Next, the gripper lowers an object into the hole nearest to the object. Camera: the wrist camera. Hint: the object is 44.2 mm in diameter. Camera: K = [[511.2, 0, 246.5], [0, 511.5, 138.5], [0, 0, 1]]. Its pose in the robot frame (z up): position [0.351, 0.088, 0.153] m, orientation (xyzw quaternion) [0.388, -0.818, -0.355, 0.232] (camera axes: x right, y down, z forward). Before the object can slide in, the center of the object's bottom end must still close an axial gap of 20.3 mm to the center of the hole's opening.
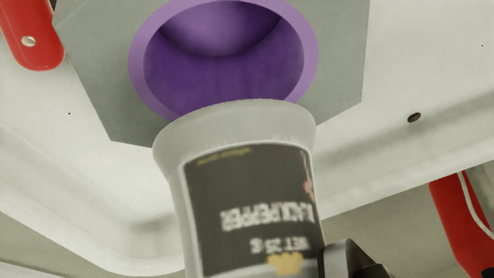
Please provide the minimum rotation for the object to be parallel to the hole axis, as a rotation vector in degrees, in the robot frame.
[6, 15, 0]

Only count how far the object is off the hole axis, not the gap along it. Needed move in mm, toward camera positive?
7 mm

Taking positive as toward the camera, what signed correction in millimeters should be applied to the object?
+7 mm

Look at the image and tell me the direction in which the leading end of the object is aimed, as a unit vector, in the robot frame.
[0.26, -0.10, -0.96]

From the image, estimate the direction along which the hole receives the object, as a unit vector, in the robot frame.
[0.00, 0.00, -1.00]

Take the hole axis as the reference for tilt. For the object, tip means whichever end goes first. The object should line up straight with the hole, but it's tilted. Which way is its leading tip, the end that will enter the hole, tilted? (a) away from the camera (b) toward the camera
b

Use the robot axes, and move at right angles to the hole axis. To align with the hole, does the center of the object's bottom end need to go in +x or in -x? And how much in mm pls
+x, 6 mm

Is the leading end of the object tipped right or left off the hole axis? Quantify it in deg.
Left, 3°

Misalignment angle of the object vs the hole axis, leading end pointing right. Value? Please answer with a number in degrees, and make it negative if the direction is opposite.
-3

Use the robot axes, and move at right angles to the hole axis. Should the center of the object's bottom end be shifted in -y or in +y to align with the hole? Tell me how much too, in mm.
-y, 3 mm
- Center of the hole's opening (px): (224, 69)
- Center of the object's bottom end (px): (234, 138)
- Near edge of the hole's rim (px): (217, 1)
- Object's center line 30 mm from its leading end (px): (254, 247)
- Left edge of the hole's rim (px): (144, 77)
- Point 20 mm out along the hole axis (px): (230, 120)
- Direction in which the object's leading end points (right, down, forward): [-0.17, -0.90, 0.40]
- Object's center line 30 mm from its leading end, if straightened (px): (245, 235)
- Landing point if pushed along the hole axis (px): (228, 86)
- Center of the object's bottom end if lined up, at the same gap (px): (230, 121)
